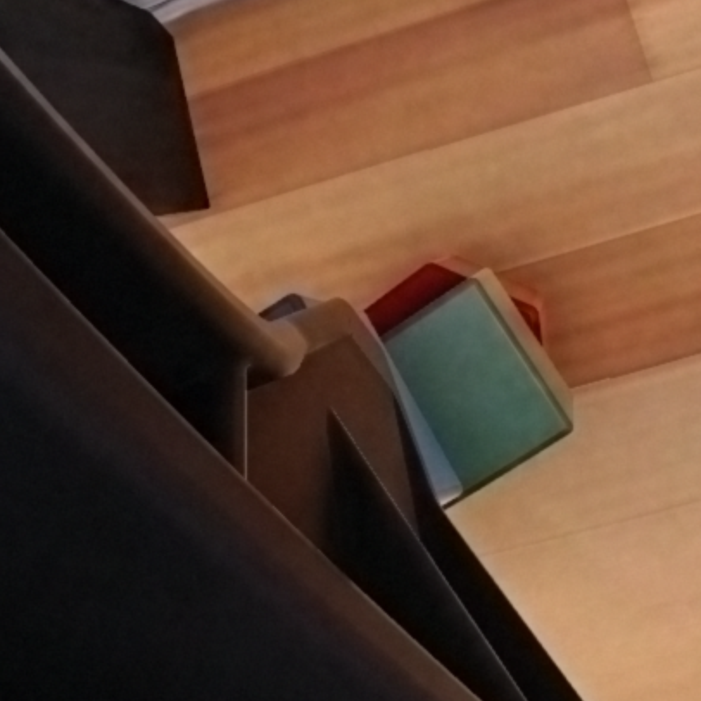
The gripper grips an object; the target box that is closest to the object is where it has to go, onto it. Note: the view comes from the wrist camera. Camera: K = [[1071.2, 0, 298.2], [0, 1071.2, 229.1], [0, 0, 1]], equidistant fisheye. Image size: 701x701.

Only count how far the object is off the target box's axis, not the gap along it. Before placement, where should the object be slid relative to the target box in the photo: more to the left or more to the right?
It should be slid more to the right.
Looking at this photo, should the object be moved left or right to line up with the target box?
It should be moved right.
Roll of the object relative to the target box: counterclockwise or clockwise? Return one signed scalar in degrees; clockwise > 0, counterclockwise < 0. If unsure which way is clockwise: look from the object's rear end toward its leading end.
+1
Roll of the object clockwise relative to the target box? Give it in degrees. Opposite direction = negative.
+1
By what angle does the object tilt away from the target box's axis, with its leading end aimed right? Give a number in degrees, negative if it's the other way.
+7
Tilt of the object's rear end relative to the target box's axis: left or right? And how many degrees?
7° left
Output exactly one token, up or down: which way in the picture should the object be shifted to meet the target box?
up
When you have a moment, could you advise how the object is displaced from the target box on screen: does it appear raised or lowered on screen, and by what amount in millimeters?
Lowered, 4.7 mm
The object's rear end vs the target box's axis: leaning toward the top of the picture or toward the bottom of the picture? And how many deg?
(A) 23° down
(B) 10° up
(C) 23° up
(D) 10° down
B
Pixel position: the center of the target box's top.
[446, 404]
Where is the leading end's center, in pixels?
[333, 447]
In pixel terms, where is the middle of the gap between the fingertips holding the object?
[237, 371]
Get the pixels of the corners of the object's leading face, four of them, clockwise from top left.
[210, 404], [364, 307], [467, 491], [301, 582]
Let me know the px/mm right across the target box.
6.4
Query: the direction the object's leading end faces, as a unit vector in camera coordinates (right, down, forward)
[0.37, 0.15, 0.92]
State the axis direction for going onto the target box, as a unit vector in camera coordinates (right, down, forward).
[0.25, -0.02, 0.97]
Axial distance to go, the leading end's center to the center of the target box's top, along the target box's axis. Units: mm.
Can't tell exactly from nearly end-on: probably 3 to 21 mm. A side view would help.
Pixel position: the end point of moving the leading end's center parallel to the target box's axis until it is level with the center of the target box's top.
[350, 430]
